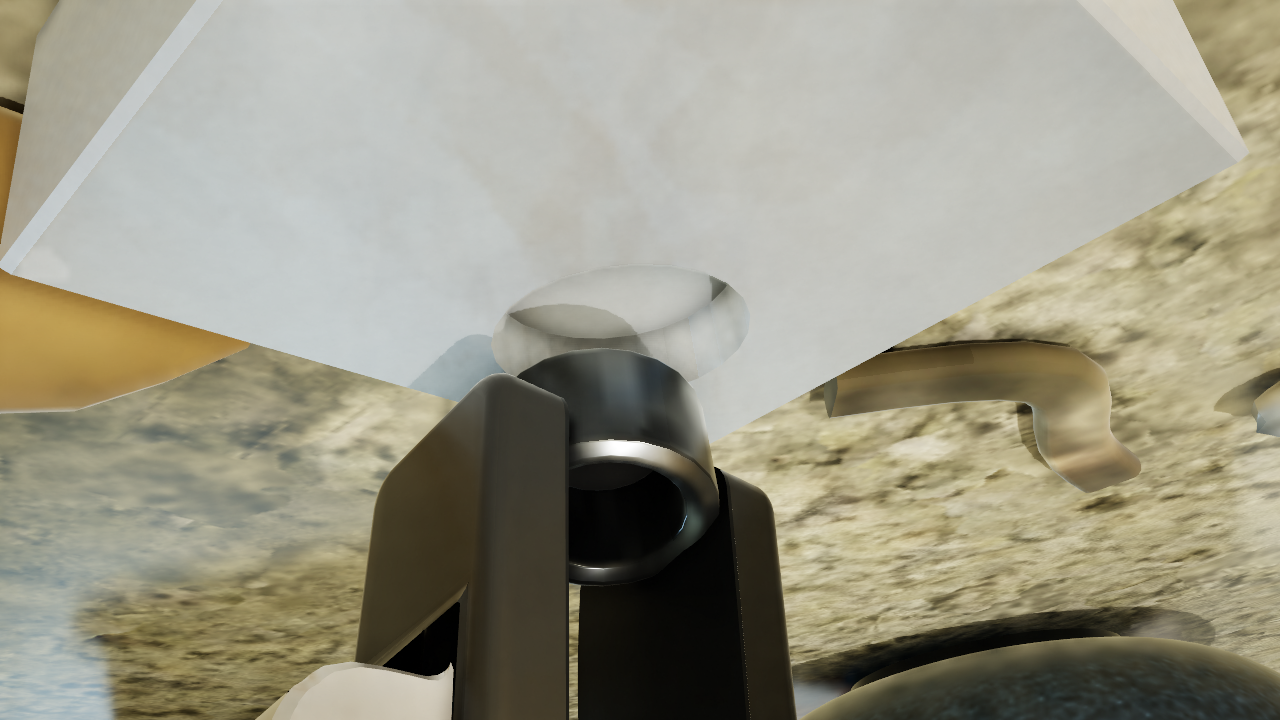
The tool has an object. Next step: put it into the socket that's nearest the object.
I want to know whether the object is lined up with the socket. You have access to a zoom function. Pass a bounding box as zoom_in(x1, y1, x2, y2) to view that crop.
zoom_in(370, 160, 910, 700)
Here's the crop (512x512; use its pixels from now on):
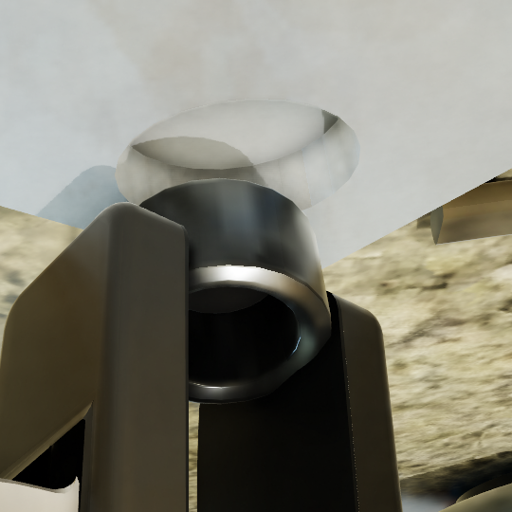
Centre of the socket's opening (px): (239, 168)
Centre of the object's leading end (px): (215, 249)
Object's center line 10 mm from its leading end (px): (223, 328)
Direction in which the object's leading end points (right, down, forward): [-0.10, -0.68, 0.73]
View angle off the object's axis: 46°
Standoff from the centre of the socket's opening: 5 mm
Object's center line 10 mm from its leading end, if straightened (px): (227, 344)
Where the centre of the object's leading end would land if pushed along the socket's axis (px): (209, 201)
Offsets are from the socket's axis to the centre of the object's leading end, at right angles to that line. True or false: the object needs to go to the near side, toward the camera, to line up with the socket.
True
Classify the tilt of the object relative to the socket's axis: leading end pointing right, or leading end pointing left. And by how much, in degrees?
Right, 1°
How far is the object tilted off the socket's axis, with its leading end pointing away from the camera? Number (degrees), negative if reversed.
18
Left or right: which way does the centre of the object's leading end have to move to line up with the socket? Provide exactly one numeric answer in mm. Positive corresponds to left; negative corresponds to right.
-3
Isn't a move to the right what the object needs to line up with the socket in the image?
Yes
